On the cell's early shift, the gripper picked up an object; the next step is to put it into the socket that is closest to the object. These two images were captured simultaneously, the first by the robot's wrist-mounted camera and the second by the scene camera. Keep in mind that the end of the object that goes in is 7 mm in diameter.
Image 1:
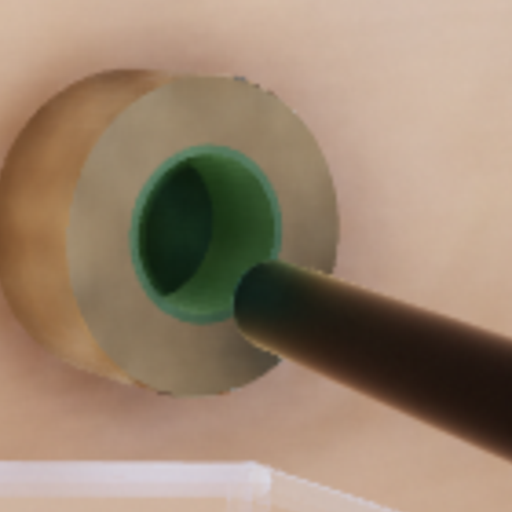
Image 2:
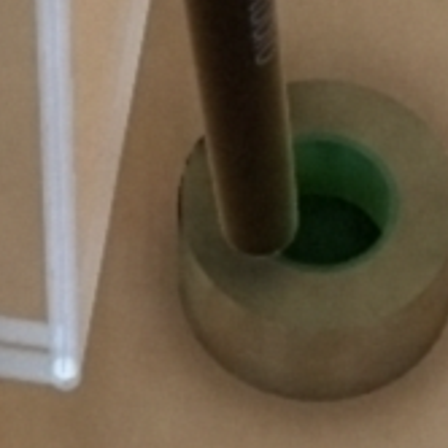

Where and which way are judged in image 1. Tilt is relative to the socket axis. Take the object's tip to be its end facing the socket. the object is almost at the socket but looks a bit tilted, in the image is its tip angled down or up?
its tip is angled up.
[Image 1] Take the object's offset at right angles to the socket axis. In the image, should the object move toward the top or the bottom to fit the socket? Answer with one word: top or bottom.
top
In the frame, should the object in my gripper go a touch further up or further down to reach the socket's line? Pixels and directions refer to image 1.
up
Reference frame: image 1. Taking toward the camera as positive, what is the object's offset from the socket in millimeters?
-4.9 mm
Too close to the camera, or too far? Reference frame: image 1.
Too far.
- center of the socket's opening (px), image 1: (207, 233)
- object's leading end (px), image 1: (260, 298)
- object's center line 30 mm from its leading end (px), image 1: (467, 383)
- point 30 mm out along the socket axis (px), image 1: (412, 270)
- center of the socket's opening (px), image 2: (320, 202)
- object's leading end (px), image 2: (260, 231)
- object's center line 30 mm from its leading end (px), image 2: (236, 62)
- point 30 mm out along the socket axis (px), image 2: (329, 40)
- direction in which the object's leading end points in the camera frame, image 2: [0.07, 0.49, 0.87]
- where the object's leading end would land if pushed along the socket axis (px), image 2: (260, 239)
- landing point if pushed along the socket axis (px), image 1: (250, 296)
